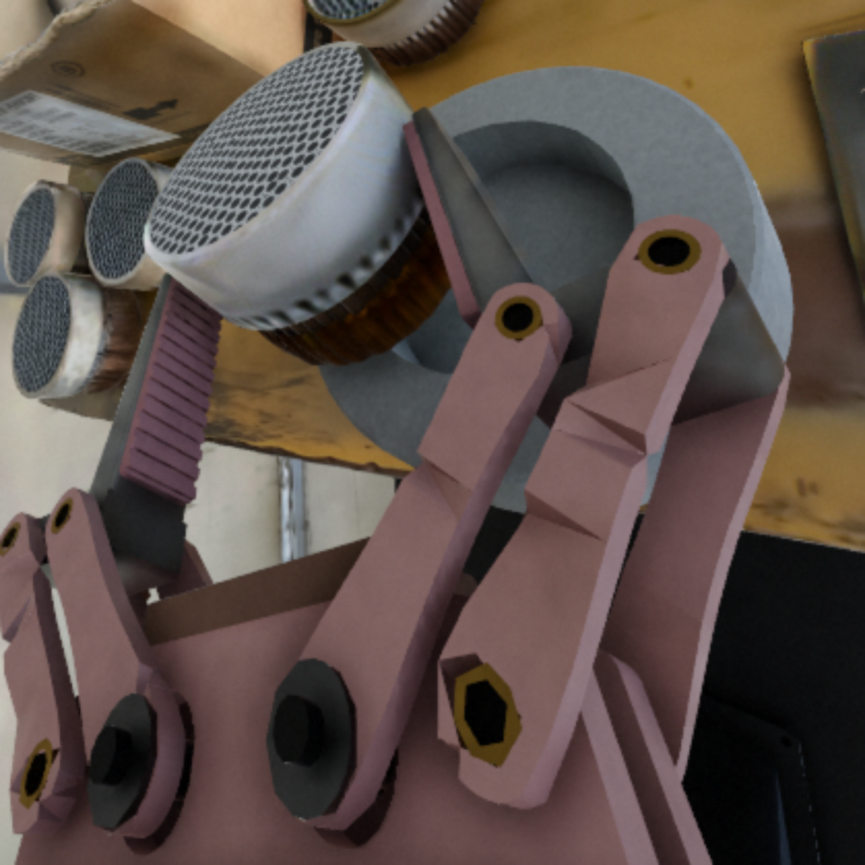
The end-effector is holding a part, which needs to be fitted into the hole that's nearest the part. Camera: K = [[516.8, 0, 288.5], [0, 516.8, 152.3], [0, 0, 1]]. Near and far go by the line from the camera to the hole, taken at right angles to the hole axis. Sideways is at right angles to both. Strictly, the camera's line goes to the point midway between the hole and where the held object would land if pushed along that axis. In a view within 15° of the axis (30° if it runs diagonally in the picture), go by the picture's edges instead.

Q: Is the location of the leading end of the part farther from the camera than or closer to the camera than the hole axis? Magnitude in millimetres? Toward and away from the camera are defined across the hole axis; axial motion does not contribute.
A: 21.2 mm farther
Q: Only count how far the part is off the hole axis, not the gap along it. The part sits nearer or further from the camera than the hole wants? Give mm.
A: Further, 21.2 mm.
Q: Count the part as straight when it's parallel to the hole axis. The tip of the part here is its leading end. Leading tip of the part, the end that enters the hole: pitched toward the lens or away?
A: Toward the lens
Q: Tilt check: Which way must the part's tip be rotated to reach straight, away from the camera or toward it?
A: The tip must be rotated 5° away from the camera.
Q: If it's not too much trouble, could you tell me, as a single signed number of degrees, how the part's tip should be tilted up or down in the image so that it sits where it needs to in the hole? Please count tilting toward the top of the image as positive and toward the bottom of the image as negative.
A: +5°
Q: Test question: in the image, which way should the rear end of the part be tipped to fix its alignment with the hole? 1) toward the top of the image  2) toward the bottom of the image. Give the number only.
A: 2
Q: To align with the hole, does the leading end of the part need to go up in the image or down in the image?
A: up
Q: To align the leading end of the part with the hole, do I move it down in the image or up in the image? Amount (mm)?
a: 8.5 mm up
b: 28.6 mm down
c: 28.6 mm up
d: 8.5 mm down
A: c
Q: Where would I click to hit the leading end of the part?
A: (363, 258)
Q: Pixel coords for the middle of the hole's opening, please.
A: (473, 232)
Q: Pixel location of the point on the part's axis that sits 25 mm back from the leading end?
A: (316, 210)
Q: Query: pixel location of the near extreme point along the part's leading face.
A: (424, 327)
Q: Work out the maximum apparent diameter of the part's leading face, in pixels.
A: 235
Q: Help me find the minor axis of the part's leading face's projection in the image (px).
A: 149
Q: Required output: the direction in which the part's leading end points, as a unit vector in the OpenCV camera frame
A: [0.63, 0.67, 0.40]
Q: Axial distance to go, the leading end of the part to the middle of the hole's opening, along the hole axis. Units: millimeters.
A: 4.8 mm
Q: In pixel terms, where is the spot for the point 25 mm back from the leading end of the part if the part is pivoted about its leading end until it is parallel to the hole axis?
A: (314, 218)
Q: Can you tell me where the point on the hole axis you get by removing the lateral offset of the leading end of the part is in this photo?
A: (464, 223)
